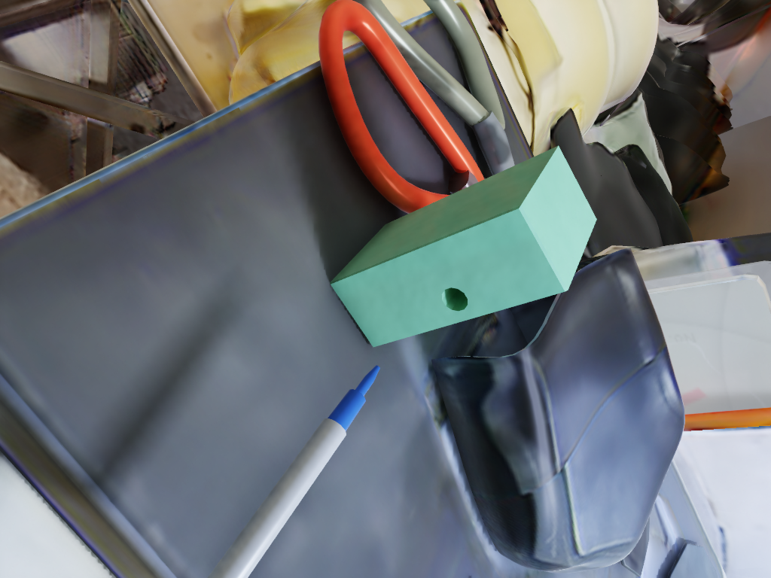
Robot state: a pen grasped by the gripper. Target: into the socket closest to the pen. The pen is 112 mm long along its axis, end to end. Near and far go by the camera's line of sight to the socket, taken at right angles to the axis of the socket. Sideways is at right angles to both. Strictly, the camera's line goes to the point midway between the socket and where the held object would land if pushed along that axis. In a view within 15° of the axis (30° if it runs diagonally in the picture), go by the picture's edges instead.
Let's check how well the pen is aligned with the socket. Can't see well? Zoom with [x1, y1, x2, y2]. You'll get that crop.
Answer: [190, 190, 520, 520]
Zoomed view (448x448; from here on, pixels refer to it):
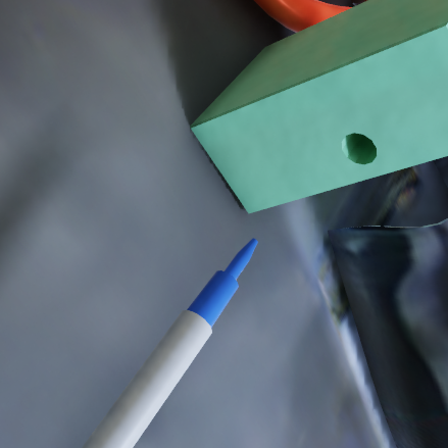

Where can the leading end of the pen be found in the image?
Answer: [254, 240]

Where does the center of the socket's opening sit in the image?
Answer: [359, 148]

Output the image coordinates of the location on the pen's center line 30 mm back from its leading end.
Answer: [150, 386]

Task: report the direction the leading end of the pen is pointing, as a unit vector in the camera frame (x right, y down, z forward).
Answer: [0.49, -0.62, 0.62]

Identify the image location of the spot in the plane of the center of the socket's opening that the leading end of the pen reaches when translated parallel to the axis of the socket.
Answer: [330, 133]

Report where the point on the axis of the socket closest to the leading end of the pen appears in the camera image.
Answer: [287, 260]

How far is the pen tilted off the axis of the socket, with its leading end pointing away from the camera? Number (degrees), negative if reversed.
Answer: -9

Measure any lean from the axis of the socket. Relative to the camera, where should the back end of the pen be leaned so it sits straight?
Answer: Toward the camera
